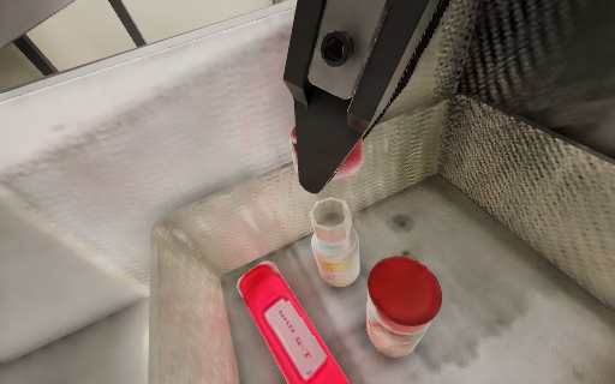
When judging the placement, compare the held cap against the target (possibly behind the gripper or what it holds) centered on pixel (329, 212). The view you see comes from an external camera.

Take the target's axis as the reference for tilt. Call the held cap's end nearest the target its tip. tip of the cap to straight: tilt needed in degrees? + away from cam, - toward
+15.5°
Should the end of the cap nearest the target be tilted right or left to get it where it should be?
right
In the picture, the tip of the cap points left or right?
left
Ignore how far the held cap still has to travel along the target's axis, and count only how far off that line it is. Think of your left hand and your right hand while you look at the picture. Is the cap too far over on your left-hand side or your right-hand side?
It's too far over on the right-hand side.
